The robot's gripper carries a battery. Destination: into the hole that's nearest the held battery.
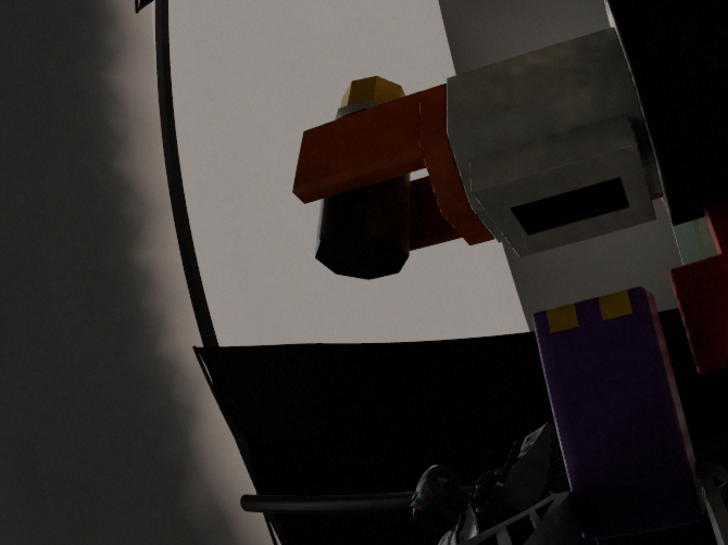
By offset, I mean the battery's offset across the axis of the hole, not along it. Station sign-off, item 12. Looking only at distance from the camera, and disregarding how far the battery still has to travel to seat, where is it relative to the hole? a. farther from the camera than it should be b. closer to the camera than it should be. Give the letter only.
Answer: a

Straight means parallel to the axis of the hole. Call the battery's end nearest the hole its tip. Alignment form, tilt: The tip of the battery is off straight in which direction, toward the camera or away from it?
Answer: The tip is off straight by 15° toward the camera.
